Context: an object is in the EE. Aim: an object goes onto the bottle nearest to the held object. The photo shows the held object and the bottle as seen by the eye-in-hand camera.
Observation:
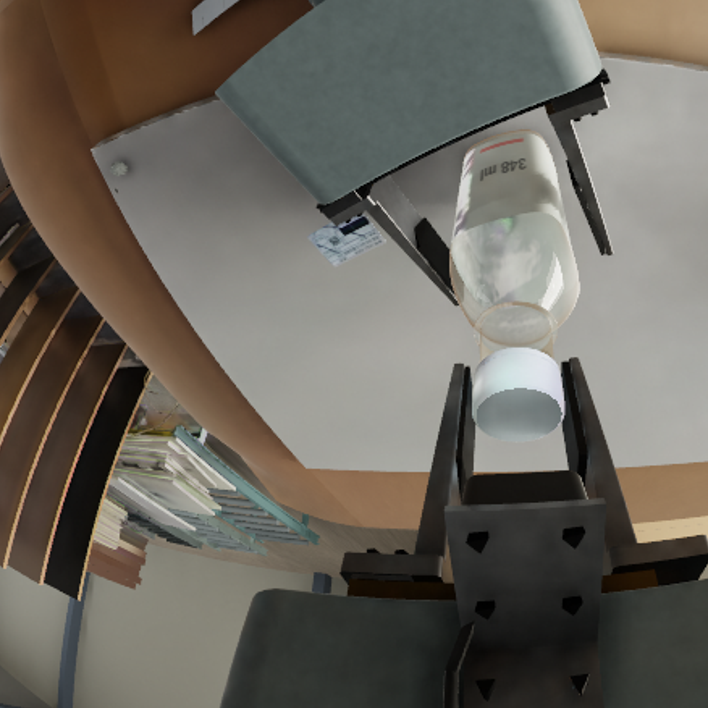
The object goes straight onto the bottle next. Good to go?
Not yet. Tilt the object's rear end 8° away from the camera, pivoting on its leading end. Then guide it straight on.
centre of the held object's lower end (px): [517, 379]
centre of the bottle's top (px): [516, 367]
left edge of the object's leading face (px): [473, 381]
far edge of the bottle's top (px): [517, 388]
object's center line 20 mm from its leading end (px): [518, 416]
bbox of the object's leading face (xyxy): [473, 347, 560, 407]
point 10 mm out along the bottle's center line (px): [517, 385]
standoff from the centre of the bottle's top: 0.007 m
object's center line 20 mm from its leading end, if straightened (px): [518, 419]
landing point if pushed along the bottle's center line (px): [516, 366]
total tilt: 8°
